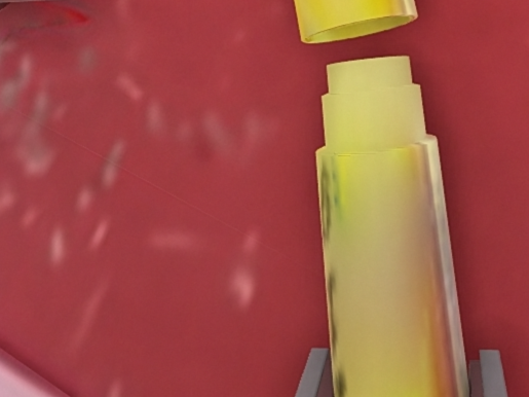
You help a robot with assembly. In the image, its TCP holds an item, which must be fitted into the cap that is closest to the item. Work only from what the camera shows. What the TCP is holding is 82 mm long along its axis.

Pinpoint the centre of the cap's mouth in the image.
(360, 29)

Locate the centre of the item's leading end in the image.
(368, 61)

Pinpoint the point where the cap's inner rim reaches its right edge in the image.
(410, 18)

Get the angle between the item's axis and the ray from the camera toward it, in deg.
87 degrees

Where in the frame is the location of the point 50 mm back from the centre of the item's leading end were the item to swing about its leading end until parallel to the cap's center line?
(423, 326)

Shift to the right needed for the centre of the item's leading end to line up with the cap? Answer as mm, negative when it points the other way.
0

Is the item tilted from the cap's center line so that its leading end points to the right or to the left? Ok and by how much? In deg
Right, 6 degrees

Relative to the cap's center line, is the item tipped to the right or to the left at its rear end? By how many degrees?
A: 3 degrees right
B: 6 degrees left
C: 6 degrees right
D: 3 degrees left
B
